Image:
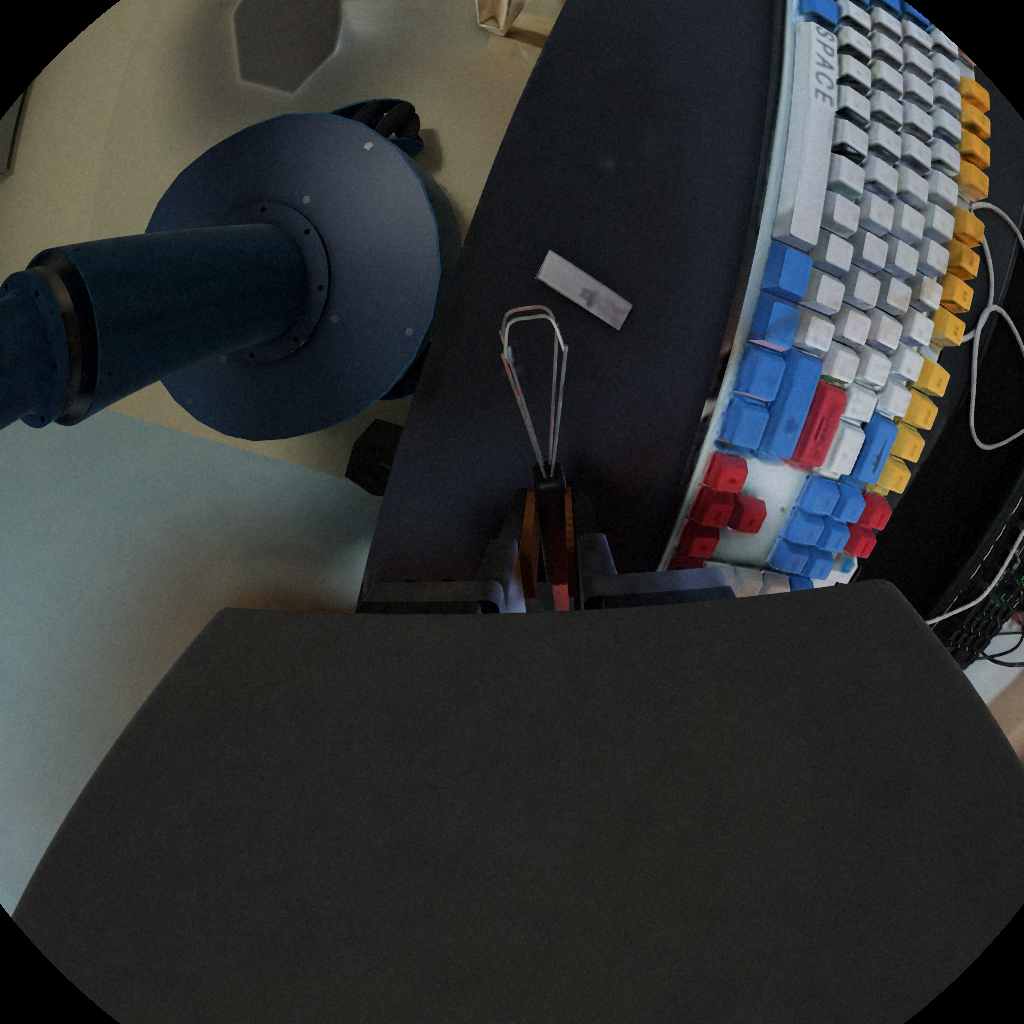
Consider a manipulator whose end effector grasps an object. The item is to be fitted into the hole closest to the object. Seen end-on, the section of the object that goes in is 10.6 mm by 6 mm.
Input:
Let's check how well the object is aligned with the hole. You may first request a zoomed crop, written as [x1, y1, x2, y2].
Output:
[520, 550, 620, 650]
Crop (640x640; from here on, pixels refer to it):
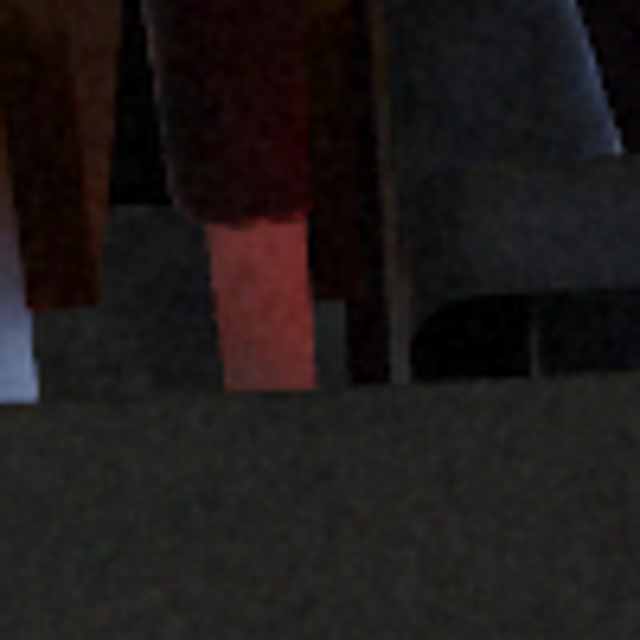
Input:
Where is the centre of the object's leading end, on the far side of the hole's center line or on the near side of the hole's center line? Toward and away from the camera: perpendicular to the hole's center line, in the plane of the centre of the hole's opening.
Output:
Far side
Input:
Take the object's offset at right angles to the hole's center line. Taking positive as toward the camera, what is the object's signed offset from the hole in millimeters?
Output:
-2.6 mm
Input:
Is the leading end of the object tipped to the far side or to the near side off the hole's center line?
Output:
Far side
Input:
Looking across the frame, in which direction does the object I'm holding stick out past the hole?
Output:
To the right.
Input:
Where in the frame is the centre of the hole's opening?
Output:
(216, 412)
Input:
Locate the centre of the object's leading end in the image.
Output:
(266, 374)
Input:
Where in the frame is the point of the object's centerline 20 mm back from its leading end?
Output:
(250, 215)
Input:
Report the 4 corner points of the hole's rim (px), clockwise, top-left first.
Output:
(153, 328), (275, 335), (280, 498), (153, 491)
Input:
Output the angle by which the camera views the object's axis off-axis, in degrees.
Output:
31
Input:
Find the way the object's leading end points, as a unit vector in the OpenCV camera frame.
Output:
[0.14, 0.68, 0.72]
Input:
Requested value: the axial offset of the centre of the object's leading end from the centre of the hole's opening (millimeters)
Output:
2.4
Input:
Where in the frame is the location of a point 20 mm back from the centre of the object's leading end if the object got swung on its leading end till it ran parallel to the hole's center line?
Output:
(316, 211)
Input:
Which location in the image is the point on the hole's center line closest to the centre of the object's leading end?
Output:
(221, 394)
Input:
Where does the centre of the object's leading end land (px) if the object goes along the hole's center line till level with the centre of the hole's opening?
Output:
(260, 392)
